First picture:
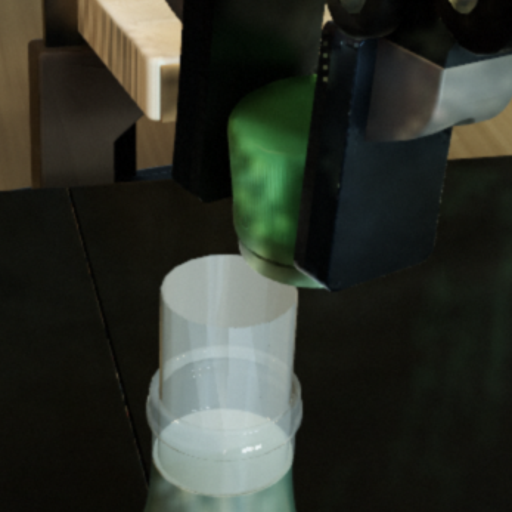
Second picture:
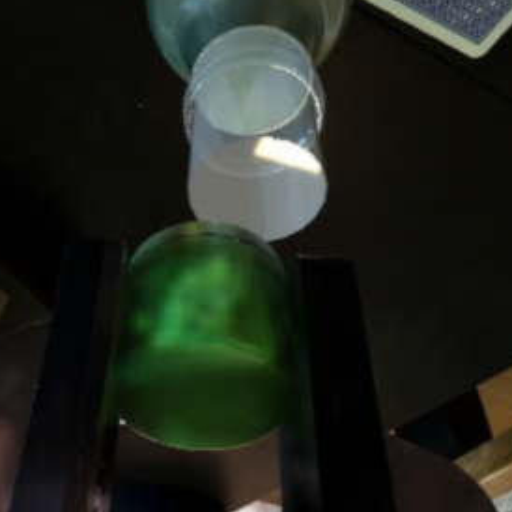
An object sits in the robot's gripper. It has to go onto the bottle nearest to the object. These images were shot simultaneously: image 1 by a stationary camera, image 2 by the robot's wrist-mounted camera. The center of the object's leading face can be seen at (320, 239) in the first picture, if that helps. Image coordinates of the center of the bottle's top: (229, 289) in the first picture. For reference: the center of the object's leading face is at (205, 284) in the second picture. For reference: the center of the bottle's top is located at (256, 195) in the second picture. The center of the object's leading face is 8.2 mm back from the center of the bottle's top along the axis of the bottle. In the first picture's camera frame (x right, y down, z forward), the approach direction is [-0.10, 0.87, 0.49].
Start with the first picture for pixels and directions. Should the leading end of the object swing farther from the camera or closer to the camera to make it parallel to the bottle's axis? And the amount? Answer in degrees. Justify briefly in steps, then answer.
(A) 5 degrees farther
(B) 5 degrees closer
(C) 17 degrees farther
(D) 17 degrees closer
If it were straight, the object would be seen about 59° from end-on
It's seen about 54° from end-on
Its rear end leans 59 - 54 = 5° closer to the camera, so its leading end points farther from the camera
=> B
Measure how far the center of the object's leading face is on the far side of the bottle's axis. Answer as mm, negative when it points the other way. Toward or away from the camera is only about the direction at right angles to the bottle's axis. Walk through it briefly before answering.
The first picture: leading end at (320, 239), bottle at (229, 289)
The second picture: leading end at (205, 284), bottle at (256, 195)
Let g be the gap along the axis, d the offset away from the first picture's camera, and s the offset to the right in the first picture
s ≈ 13.5 mm
In the first picture it looks 8.0 mm out along the axis: 0.84 g + 0.54 d - 0.02 s = 8.0
In the second picture it looks -8.8 mm across the axis (right is positive): 0.63 d - 0.77 s = -8.8
Solving: g = 8.2 mm, d = 2.5 mm
=> 2.5
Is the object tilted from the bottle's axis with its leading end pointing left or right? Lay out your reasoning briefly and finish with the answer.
Leading end at (320, 239)
10 mm back along its center line: (317, 185)
If it were straight, that would be at (324, 182)
The difference has a component of 6.9 px left
At about 6.67 px/mm, that's 6.9 / 6.67 = 1.0 mm
Its rear end leans asin(1.0 / 10) = 6° that way, so its leading end points right
=> Right
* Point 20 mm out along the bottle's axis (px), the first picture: (233, 174)
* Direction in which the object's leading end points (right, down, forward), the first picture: [-0.01, 0.82, 0.57]
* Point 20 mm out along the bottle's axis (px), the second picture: (262, 297)
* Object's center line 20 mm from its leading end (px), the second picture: (203, 385)
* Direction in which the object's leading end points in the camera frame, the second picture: [0.05, -0.66, 0.75]
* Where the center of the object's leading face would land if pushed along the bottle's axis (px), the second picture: (206, 246)
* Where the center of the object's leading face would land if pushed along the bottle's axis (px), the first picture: (317, 284)
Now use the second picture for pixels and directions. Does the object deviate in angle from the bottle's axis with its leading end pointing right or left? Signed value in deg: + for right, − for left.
-1
